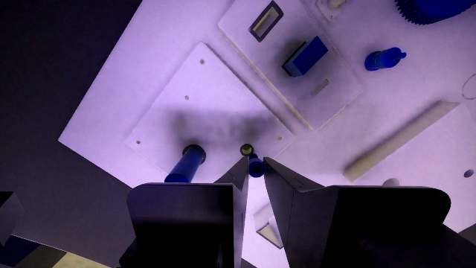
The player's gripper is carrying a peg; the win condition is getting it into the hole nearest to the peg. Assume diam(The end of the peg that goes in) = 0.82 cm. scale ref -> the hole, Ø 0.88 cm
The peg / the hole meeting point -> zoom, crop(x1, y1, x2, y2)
crop(200, 110, 300, 210)
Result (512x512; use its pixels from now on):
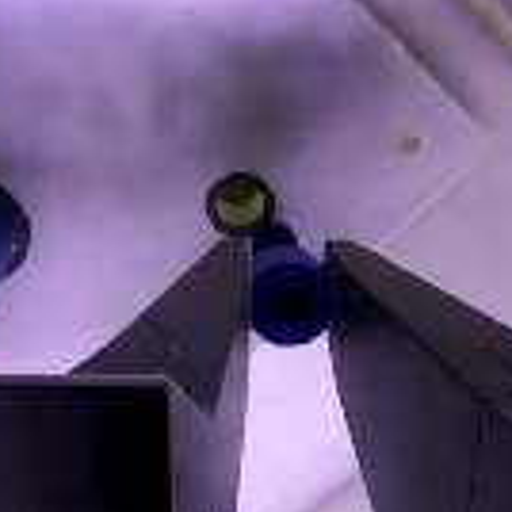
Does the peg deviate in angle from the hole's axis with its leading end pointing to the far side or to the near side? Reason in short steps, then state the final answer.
If it were straight, the peg would be seen about 28° from end-on
It's seen about 19° from end-on
Its rear end leans 28 - 19 = 9° to the near side, so its leading end points to the far side
Answer: far side
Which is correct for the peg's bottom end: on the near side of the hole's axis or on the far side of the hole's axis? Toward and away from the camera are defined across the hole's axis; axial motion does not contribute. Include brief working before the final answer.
Leading end at (273,241), hole at (240,205)
Gap along the axis ≈ 1.4 mm
Pushed straight in, it lands at (272,238)
Its miss has a component of 38.6 px to the far side
Scale that way ≈ 4.99 px/mm
Offset = 38.6 / 4.99 = 7.7 mm
Answer: far side
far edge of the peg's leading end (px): (277,263)
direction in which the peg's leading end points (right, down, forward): [0.02, -0.15, 0.99]
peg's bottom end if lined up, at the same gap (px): (240,209)
